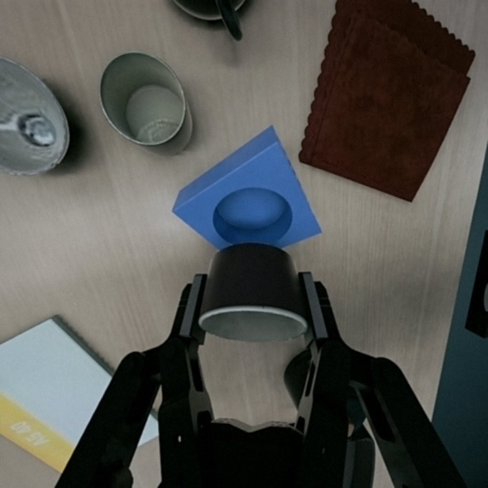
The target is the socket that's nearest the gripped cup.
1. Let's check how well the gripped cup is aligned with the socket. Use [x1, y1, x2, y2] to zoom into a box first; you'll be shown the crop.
[140, 160, 350, 370]
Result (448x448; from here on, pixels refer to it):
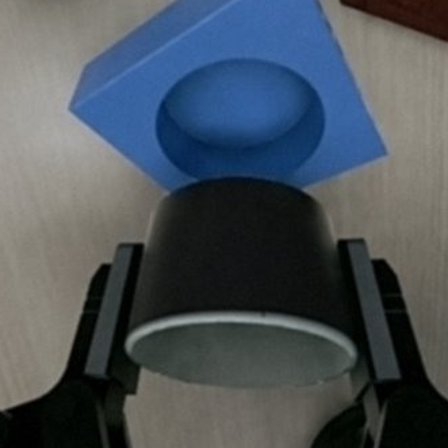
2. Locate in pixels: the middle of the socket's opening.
[240, 133]
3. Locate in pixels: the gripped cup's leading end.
[240, 228]
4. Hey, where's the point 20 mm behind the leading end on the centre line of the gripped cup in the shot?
[238, 286]
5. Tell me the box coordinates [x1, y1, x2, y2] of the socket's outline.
[155, 58, 325, 187]
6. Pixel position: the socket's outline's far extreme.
[242, 187]
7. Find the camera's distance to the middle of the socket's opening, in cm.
14.2 cm
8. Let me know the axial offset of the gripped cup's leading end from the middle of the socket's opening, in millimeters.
35.4 mm
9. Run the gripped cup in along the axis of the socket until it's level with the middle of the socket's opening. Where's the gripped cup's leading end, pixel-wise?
[236, 151]
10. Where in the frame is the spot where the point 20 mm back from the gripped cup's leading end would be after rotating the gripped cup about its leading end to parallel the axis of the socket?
[242, 286]
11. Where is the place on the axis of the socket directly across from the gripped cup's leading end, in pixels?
[245, 211]
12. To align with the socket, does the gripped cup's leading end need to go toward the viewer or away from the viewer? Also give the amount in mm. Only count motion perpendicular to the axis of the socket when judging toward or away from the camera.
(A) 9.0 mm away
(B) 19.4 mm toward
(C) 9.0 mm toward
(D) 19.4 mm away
C
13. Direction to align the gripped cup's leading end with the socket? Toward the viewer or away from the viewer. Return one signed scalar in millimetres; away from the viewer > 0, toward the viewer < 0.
-9.0
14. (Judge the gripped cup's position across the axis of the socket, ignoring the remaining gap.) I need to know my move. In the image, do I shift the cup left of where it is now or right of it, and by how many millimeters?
Right of it, 1.9 mm
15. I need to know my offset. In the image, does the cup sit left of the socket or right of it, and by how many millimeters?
Left of it, 1.9 mm
